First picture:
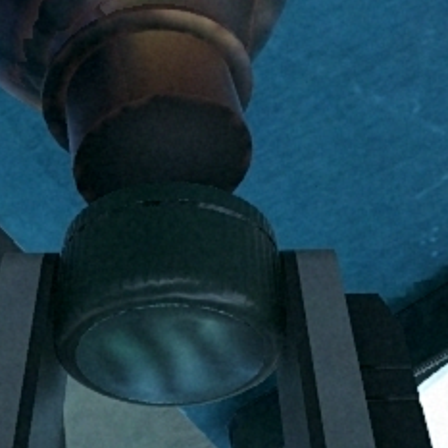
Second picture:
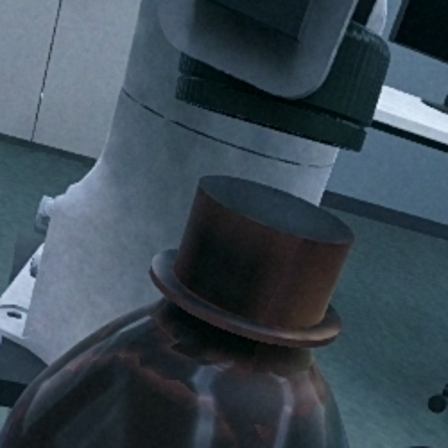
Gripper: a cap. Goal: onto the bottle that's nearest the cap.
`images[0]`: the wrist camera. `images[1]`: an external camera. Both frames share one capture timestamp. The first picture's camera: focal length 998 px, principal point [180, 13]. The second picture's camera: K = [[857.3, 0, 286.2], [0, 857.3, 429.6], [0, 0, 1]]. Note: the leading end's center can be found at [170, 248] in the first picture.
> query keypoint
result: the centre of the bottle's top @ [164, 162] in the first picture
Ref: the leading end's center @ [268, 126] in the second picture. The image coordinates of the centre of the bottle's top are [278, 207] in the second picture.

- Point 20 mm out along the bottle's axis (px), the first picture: [189, 277]
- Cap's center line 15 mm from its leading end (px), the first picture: [170, 351]
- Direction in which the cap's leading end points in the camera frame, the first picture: [-0.01, -0.67, 0.74]
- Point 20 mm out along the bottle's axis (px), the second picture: [324, 75]
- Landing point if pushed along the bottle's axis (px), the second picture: [246, 193]
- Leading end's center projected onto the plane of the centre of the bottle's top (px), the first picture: [158, 191]
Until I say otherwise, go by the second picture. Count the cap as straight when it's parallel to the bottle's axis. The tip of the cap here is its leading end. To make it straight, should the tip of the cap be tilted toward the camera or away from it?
The tip should be tilted 10° away from the camera.
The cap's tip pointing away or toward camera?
toward
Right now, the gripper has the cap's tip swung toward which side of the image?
Right
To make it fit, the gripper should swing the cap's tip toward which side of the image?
Left
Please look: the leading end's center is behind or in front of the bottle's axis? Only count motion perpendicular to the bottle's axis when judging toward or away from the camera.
Behind
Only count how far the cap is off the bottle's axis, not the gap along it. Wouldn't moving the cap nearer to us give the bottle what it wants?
Yes
